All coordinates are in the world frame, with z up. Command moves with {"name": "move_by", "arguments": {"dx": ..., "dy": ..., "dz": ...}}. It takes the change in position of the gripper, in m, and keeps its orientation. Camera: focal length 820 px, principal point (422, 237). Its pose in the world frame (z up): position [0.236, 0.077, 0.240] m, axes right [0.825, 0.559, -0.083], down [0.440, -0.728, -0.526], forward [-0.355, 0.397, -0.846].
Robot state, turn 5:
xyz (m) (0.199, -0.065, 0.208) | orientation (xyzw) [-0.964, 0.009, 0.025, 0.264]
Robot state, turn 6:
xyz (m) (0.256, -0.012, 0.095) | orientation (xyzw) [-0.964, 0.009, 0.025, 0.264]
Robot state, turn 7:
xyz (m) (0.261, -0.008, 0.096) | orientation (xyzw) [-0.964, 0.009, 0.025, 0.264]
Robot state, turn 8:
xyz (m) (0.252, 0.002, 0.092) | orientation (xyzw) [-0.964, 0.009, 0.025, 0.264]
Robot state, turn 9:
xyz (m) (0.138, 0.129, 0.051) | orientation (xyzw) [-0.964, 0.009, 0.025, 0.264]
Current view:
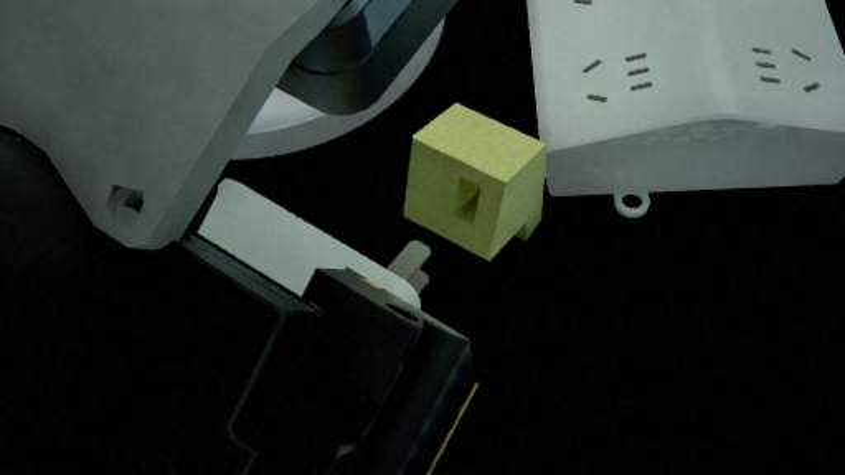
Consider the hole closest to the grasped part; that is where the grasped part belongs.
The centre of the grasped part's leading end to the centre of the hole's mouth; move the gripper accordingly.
{"name": "move_by", "arguments": {"dx": -0.004, "dy": 0.028, "dz": -0.011}}
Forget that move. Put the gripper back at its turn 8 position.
{"name": "move_by", "arguments": {"dx": 0.114, "dy": -0.127, "dz": 0.041}}
